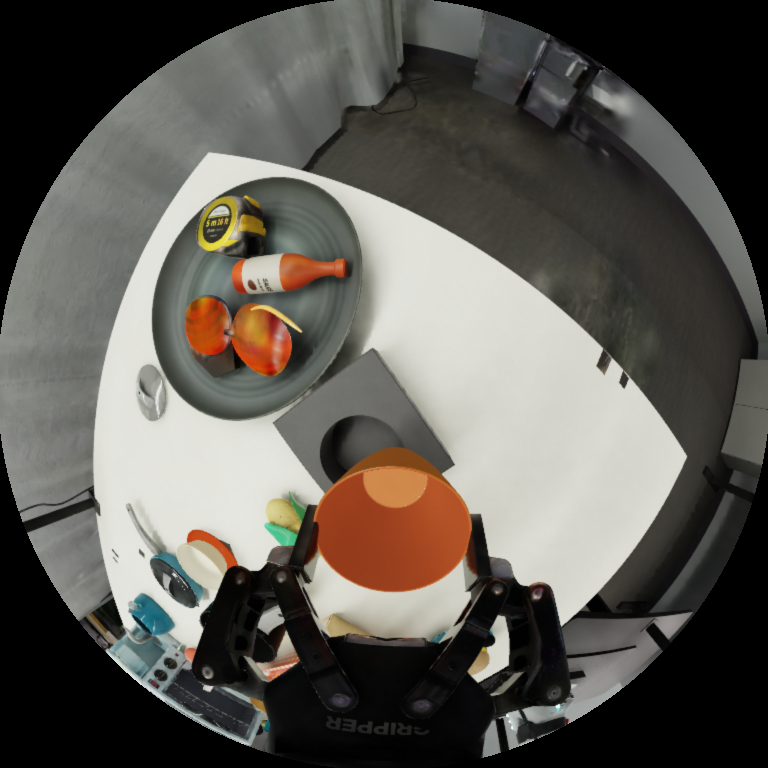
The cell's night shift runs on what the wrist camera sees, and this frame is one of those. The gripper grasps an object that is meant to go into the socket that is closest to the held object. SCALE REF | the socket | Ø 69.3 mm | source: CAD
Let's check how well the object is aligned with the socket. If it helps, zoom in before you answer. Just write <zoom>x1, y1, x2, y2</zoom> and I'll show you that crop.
<zoom>270, 370, 510, 610</zoom>
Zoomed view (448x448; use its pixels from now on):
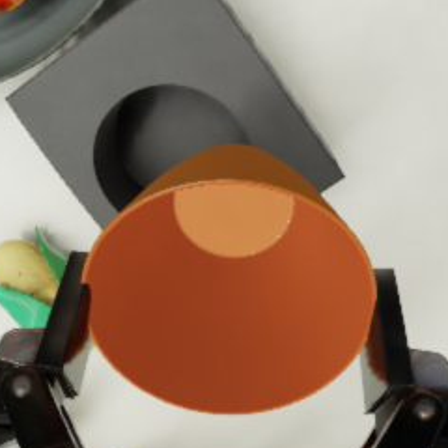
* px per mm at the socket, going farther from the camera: 2.2
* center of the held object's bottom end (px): [233, 203]

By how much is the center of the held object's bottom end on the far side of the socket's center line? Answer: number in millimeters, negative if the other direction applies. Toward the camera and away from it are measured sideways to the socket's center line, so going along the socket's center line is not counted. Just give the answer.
6

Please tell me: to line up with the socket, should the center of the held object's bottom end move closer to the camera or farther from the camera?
closer
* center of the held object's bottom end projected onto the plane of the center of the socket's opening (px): [234, 192]
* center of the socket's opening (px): [171, 164]

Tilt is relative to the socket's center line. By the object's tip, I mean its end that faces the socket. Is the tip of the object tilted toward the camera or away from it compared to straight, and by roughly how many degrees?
Away from the camera, 2°

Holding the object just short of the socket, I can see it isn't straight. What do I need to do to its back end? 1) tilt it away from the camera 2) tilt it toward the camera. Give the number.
1

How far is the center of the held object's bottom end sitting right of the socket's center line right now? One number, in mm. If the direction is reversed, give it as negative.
29

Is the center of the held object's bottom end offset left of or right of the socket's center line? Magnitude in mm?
29 mm right
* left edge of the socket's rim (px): [93, 145]
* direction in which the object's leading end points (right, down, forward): [0.06, -0.04, 1.00]
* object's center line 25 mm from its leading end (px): [232, 229]
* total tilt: 2°
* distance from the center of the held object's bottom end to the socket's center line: 29 mm
